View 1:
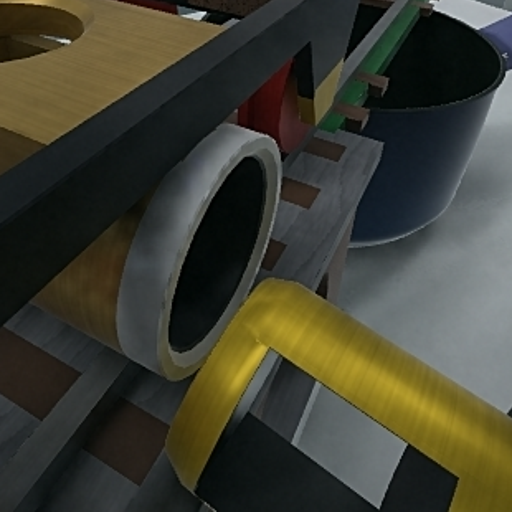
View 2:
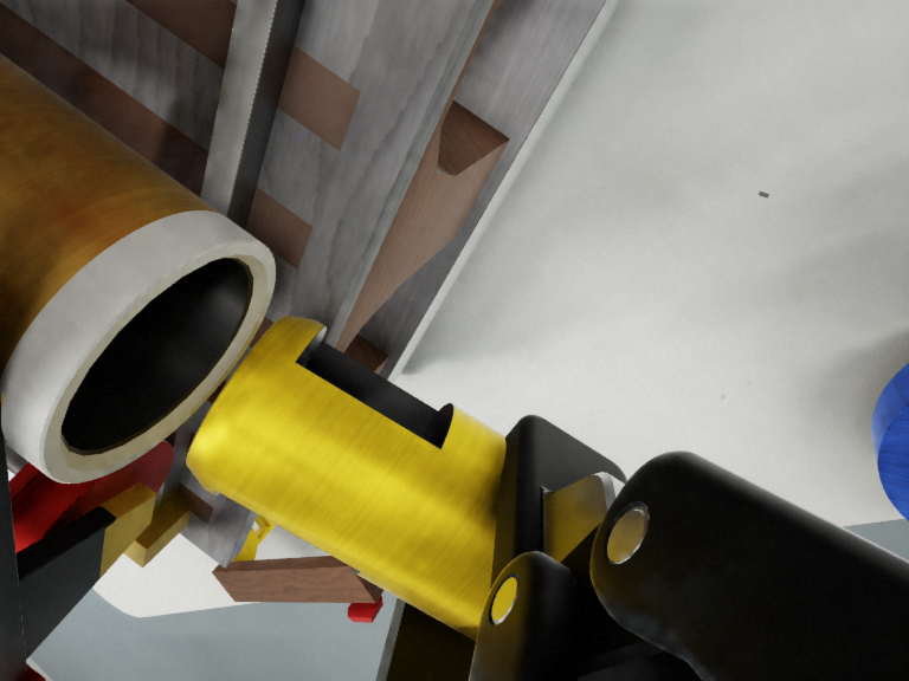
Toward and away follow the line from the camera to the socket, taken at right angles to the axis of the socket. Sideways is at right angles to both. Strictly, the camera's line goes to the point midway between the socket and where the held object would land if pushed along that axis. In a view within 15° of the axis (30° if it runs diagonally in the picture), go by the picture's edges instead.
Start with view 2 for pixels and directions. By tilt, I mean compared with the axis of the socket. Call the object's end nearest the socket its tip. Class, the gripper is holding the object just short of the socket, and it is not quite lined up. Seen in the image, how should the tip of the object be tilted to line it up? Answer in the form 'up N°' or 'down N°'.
up 6°
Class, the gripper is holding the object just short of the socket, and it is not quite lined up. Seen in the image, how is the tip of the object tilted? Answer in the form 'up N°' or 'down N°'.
down 6°
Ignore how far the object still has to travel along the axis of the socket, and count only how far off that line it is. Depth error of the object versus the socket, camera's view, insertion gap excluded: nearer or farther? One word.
farther
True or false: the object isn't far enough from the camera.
False
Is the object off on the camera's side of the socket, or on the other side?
the other side
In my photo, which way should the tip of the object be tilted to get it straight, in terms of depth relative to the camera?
Away from the camera
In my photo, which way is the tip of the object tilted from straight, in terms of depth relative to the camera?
Toward the camera
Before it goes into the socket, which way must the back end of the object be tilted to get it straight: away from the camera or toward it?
The back end must be tilted 8° toward the camera.
